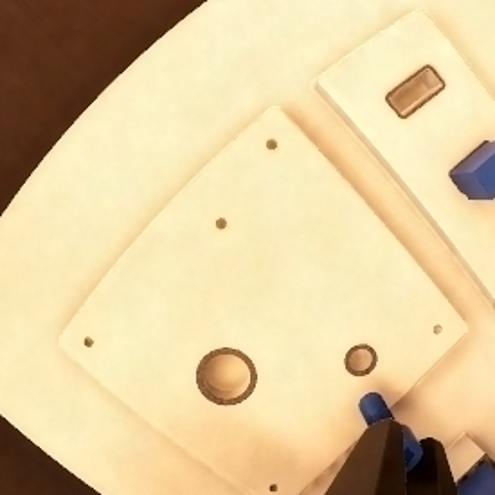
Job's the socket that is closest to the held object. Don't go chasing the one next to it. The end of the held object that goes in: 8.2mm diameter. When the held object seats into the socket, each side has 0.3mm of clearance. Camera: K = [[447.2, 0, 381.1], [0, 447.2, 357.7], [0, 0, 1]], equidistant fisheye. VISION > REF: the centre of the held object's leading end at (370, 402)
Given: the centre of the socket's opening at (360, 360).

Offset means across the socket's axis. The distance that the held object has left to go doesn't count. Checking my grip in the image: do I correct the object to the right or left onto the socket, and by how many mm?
Right, 4 mm
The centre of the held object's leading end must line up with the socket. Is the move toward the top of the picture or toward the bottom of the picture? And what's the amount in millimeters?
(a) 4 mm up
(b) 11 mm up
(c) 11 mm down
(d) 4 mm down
a
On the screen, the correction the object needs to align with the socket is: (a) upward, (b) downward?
(a) upward
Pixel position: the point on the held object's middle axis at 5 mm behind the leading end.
(375, 411)
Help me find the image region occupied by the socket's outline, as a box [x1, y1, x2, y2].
[349, 349, 372, 371]
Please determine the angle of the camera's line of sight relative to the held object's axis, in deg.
39
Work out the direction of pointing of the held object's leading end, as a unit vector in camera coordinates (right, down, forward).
[-0.32, -0.48, 0.82]
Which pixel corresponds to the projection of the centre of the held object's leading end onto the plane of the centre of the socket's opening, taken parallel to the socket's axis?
(350, 373)
